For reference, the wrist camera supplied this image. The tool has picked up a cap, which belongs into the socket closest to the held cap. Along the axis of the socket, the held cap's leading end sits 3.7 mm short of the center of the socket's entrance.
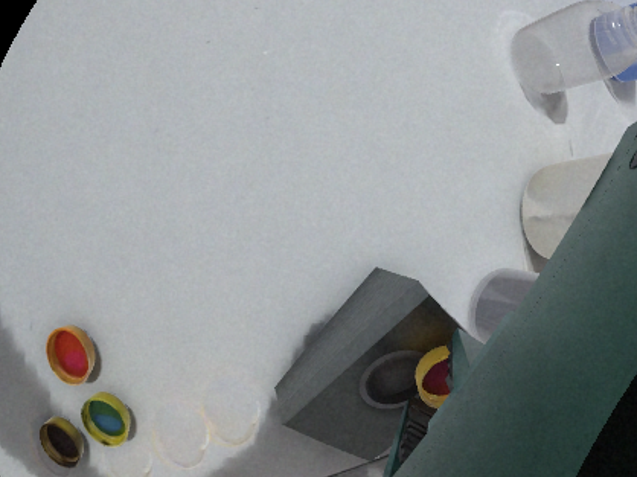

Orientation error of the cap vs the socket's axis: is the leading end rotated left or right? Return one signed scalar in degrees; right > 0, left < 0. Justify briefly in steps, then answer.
Leading end at (443, 369)
10 mm back along its center line: (451, 383)
If it were straight, that would be at (453, 385)
The difference has a component of 1.1 px left
At about 2.49 px/mm, that's 1.1 / 2.49 = 0.4 mm
Its back end leans asin(0.4 / 10) = 2° that way, so its leading end points right
Answer: 2

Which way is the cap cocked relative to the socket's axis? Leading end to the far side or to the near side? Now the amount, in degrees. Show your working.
Leading end at (443, 369)
10 mm back along its center line: (451, 383)
If it were straight, that would be at (453, 385)
The difference has a component of 3.0 px to the near side
At about 1.52 px/mm, that's 3.0 / 1.52 = 2.0 mm
Its back end leans asin(2.0 / 10) = 12° that way, so its leading end points to the far side
Answer: far side, 12°

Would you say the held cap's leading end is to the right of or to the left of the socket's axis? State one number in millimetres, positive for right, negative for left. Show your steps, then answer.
Leading end at (443, 369), socket at (397, 381)
Gap along the axis ≈ 3.7 mm
Pushed straight in, it lands at (439, 364)
Its miss has a component of 44.9 px right
Scale that way ≈ 2.34 px/mm
Offset = 44.9 / 2.34 = 19.2 mm
Answer: 19.2

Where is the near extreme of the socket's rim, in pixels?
(384, 361)
